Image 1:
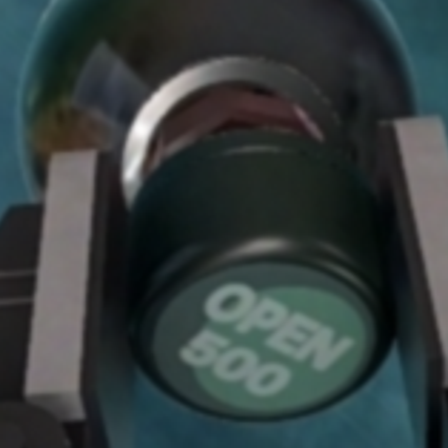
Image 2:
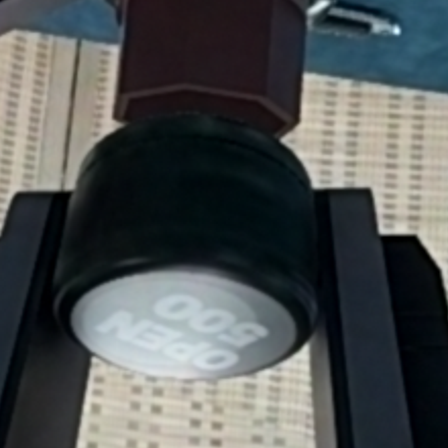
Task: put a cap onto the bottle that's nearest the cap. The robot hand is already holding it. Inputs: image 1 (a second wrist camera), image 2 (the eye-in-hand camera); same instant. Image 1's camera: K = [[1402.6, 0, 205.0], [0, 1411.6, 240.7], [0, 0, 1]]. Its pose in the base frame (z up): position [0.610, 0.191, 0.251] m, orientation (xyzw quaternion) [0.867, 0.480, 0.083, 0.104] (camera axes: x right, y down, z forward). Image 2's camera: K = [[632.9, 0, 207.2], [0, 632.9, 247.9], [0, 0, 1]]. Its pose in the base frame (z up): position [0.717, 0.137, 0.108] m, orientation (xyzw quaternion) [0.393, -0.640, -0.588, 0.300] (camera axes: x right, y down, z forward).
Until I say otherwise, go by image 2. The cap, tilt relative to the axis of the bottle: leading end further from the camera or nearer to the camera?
further

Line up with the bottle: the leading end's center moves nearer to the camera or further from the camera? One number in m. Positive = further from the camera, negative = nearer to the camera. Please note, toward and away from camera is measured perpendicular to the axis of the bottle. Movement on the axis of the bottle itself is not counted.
0.0002
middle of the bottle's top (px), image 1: (245, 204)
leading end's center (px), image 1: (254, 226)
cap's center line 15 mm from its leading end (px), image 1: (260, 318)
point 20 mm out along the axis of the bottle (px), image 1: (257, 246)
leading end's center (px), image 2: (195, 198)
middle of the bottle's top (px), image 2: (203, 121)
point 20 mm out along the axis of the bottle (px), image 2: (191, 275)
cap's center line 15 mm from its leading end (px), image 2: (187, 301)
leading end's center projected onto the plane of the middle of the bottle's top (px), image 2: (201, 120)
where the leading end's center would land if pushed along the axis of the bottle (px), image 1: (247, 206)

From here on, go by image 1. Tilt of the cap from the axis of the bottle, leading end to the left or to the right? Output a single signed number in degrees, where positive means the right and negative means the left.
1
